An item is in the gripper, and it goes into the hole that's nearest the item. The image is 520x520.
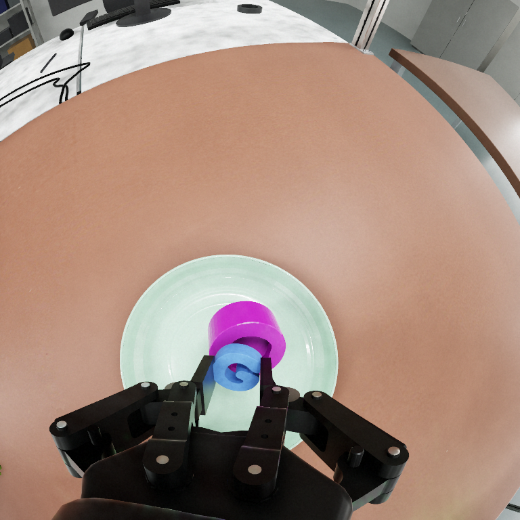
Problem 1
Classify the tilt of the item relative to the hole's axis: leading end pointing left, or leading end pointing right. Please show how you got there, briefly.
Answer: Leading end at [238, 362]
10 mm back along its center line: [236, 371]
If it were straight, that would be at [240, 372]
The difference has a component of 2.8 px left
At about 1.57 px/mm, that's 2.8 / 1.57 = 1.8 mm
Its tail end leans asin(1.8 / 10) = 10° that way, so its leading end points right
Final answer: right

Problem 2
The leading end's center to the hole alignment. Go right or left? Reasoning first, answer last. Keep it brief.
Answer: Leading end at [238, 362], hole at [248, 353]
Gap along the axis ≈ 7.6 mm
Pushed straight in, it lands at [236, 354]
Its miss has a component of 11.6 px left
Scale that way ≈ 1.45 px/mm
Offset = 11.6 / 1.45 = 8.0 mm
Final answer: right

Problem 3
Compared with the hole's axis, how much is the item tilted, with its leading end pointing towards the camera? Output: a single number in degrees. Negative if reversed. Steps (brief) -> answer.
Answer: Leading end at [238, 362]
10 mm back along its center line: [236, 371]
If it were straight, that would be at [240, 372]
The difference has a component of 2.0 px closer to the camera
At about 1.03 px/mm, that's 2.0 / 1.03 = 1.9 mm
Its tail end leans asin(1.9 / 10) = 11° that way, so its leading end points farther from the camera
Final answer: -11
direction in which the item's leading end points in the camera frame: [0.00, -0.22, 0.97]
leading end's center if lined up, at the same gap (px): [250, 361]
